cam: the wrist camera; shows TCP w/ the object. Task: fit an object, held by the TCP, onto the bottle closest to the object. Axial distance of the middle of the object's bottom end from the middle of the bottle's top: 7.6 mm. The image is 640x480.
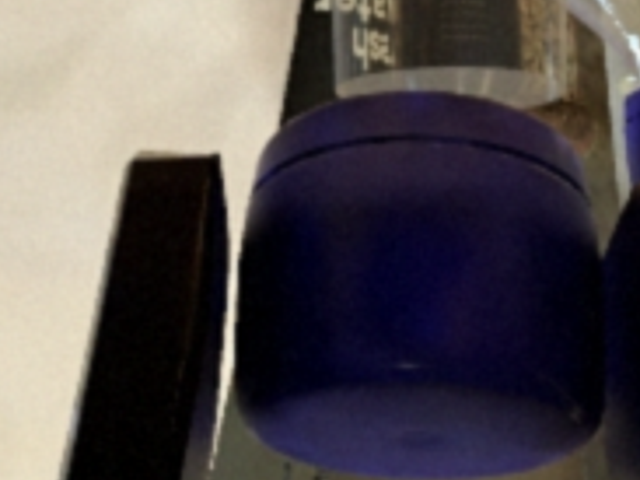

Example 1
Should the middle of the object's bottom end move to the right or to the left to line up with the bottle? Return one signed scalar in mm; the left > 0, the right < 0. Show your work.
Leading end at [419, 170], bottle at [449, 93]
Gap along the axis ≈ 7.6 mm
Pushed straight on, it lands at [417, 86]
Its miss has a component of 31.8 px to the left
Scale that way ≈ 10.38 px/mm
Offset = 31.8 / 10.38 = 3.1 mm
=> -3.1

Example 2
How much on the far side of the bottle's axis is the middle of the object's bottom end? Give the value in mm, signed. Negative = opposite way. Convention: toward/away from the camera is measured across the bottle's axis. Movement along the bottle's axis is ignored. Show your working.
Leading end at [419, 170], bottle at [449, 93]
Gap along the axis ≈ 7.6 mm
Pushed straight on, it lands at [417, 86]
Its miss has a component of 7.1 px nearer to the camera
Scale that way ≈ 2.06 px/mm
Offset = 7.1 / 2.06 = 3.4 mm
=> -3.4

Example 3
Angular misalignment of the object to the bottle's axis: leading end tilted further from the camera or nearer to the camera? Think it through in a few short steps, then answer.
If it were straight, the object would be seen about 83° from end-on
It's seen about 64° from end-on
Its tail end leans 83 - 64 = 19° nearer to the camera, so its leading end points further from the camera
=> Further

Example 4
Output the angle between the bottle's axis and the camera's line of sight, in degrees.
79 degrees

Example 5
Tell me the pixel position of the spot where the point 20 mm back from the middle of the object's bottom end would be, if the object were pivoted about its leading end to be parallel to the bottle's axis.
[423, 421]
